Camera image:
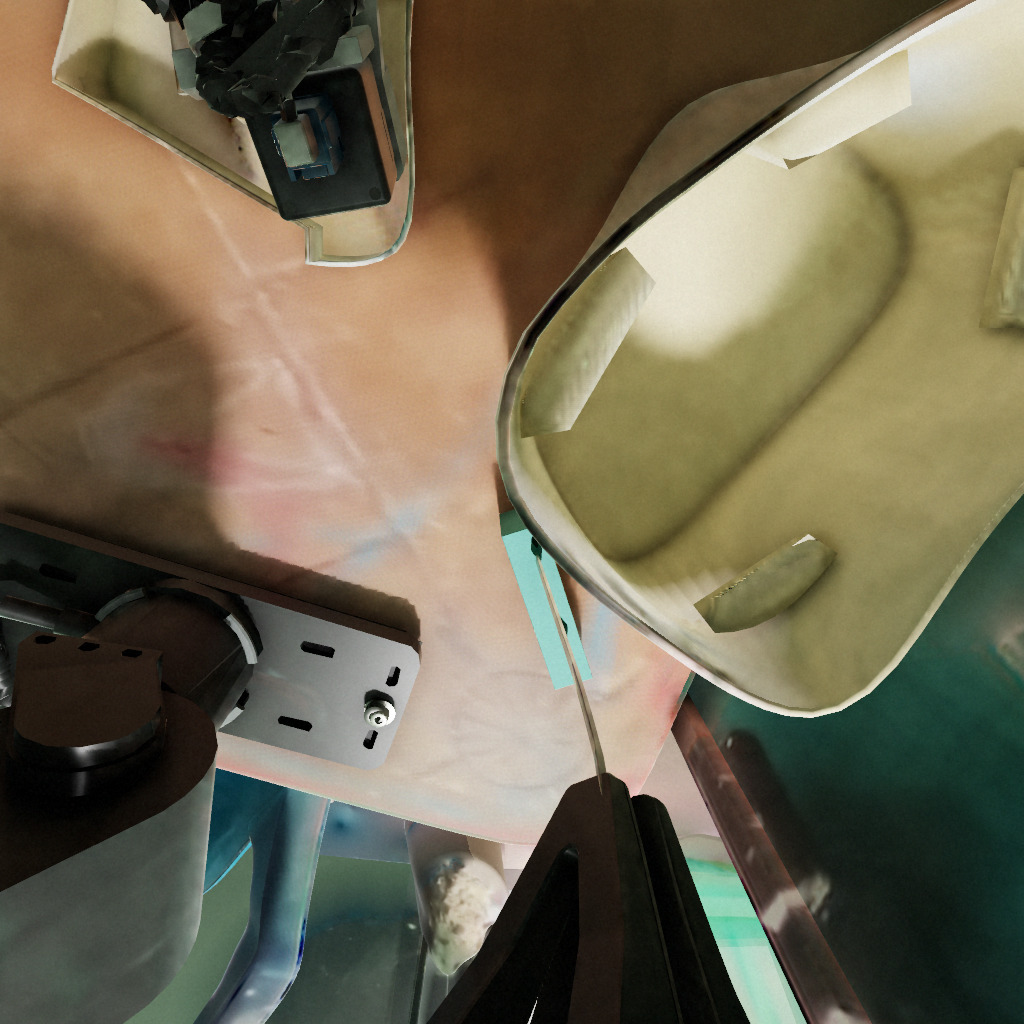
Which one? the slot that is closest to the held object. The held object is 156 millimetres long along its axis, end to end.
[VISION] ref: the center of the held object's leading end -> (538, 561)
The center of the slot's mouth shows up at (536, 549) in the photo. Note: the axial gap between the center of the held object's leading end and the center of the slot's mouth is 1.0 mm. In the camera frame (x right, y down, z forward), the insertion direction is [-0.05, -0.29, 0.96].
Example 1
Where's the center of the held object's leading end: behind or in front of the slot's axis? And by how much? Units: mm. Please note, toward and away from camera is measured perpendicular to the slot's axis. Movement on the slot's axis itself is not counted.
behind, 4.9 mm
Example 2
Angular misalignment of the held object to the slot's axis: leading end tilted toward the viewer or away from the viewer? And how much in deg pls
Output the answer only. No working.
away, 1 degree
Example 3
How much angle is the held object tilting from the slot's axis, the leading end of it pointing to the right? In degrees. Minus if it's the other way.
-1
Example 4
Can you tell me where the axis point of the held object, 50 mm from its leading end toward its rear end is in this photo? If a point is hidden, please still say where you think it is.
(552, 612)
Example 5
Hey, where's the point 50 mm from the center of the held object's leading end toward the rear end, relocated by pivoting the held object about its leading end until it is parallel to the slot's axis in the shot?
(551, 615)
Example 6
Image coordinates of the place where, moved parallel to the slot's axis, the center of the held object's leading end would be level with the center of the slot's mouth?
(537, 560)
